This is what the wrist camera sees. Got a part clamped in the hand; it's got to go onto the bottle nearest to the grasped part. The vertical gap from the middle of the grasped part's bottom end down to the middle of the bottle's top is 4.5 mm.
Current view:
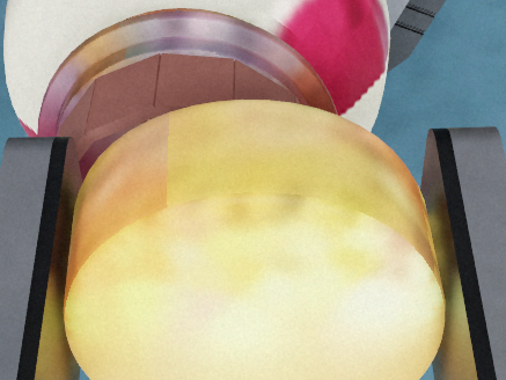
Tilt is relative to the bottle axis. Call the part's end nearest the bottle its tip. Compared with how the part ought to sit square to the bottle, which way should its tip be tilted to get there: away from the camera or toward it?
Away from the camera
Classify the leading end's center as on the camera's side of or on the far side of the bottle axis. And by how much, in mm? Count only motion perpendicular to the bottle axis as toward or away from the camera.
3.7 mm to the camera's side
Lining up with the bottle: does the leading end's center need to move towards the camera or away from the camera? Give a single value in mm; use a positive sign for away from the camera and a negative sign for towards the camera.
3.7
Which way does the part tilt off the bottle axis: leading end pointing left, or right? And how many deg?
0 degrees
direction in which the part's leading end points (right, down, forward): [0.03, -0.64, 0.77]
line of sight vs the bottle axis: 37 degrees
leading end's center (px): (247, 225)
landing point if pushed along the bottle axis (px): (246, 201)
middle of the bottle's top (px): (185, 227)
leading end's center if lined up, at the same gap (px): (183, 251)
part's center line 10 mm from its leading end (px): (248, 291)
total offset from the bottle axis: 7.9 mm
